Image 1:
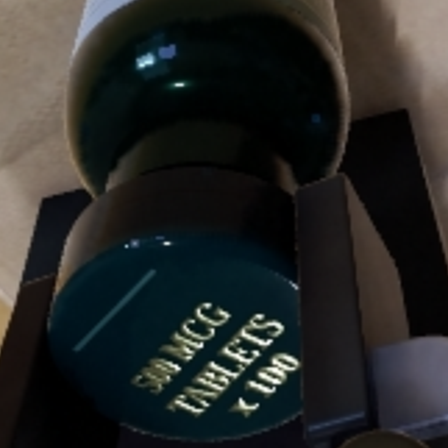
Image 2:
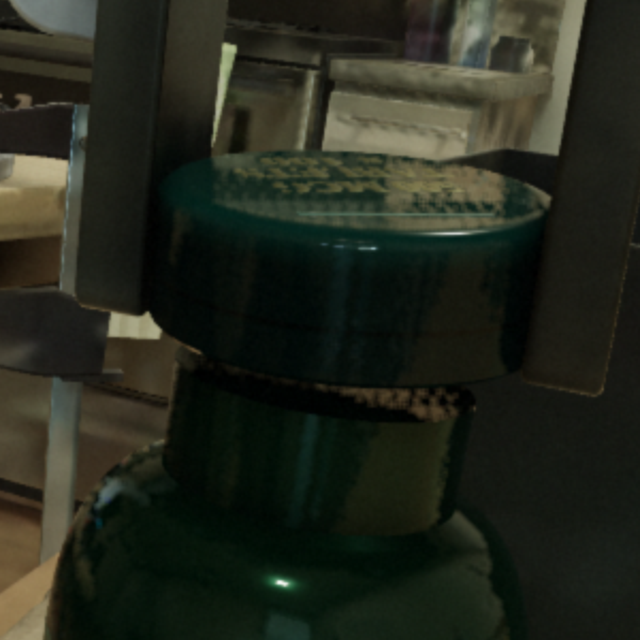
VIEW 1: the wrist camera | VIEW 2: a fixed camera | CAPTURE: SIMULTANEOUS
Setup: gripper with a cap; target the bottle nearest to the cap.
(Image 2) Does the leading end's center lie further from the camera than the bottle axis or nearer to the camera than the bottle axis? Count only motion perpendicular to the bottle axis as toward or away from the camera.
further
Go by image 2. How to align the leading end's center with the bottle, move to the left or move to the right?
left
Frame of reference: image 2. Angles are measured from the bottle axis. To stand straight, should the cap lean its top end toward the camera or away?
away
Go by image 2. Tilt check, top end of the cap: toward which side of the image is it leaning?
Left
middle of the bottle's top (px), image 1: (201,234)
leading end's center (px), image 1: (199,272)
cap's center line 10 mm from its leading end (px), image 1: (196,327)
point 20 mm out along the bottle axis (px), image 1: (195,355)
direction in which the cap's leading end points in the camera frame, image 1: [0.02, -0.49, 0.87]
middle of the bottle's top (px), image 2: (323,374)
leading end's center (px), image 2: (343,321)
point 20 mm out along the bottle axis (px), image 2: (355,181)
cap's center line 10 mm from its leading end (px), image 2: (352,226)
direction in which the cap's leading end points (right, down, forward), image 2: [-0.02, 0.95, 0.32]
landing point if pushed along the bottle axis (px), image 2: (334,372)
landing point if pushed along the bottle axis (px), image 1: (201,242)
